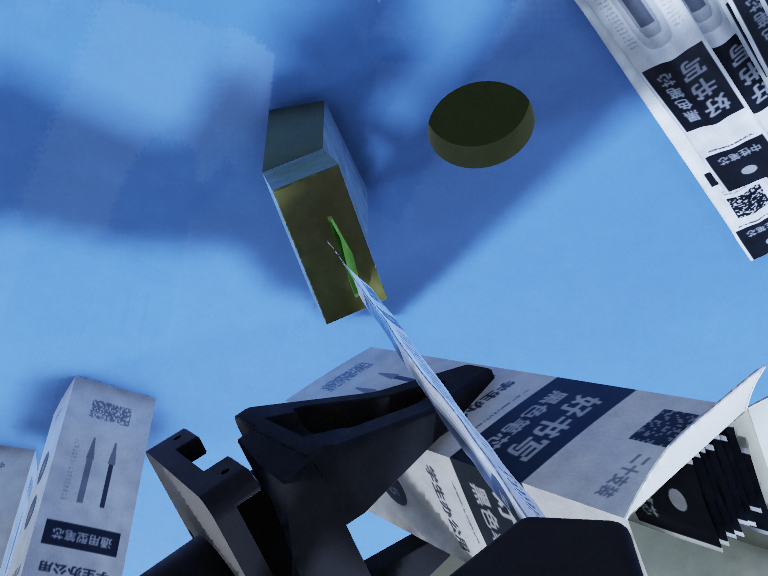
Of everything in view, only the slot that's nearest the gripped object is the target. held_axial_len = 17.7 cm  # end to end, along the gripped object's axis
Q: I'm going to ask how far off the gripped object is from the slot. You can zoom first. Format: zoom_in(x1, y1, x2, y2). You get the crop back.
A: zoom_in(280, 220, 510, 450)
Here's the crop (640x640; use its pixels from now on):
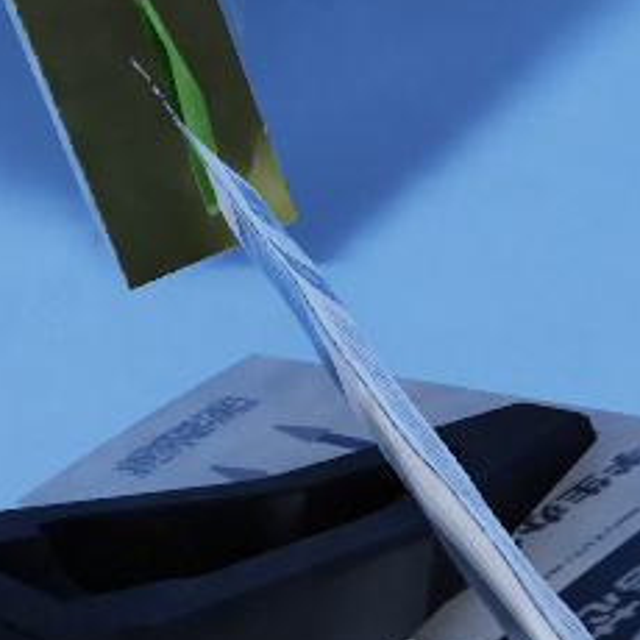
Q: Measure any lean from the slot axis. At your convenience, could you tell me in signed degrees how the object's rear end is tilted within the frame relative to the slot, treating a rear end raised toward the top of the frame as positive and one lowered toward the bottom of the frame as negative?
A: +3°
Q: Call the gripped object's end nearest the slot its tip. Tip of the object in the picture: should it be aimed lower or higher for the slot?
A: higher
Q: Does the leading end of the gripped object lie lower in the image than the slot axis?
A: yes
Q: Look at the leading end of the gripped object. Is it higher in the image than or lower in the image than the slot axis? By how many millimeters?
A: lower, 3 mm
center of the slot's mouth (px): x=186, y=100
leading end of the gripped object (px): x=191, y=141
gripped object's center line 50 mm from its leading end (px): x=294, y=283
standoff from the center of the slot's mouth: 5 mm
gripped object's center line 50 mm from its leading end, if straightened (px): x=304, y=307
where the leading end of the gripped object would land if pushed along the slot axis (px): x=182, y=127
